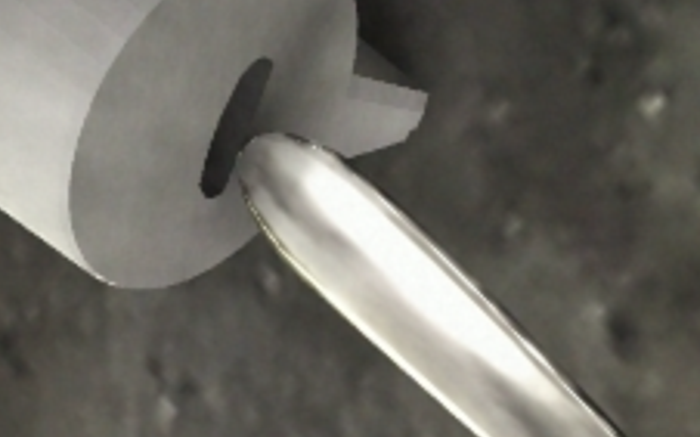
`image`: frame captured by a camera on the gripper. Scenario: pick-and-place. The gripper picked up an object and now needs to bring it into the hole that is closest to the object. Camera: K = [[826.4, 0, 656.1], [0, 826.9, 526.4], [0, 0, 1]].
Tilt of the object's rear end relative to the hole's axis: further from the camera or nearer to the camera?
Nearer

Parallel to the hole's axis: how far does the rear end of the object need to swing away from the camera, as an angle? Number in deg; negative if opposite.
2

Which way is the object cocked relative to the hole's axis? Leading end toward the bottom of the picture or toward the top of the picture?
Up

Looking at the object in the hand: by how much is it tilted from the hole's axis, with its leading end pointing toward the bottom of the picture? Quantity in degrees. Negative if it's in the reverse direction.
-5

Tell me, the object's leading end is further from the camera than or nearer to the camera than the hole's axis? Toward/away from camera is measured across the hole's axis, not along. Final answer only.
Further

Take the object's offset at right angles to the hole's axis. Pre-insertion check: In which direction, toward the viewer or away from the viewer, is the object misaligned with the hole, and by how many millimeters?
Away from the viewer, 1.9 mm

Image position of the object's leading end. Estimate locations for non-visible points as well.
(248, 151)

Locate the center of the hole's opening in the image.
(231, 131)

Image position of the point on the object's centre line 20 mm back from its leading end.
(414, 305)

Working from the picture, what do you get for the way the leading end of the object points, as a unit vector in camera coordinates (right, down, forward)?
[-0.73, -0.67, -0.11]

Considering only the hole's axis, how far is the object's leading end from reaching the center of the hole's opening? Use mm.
1.1 mm

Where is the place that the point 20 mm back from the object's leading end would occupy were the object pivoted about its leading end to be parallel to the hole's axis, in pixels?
(428, 291)

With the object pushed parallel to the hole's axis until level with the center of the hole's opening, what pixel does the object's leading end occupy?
(237, 143)
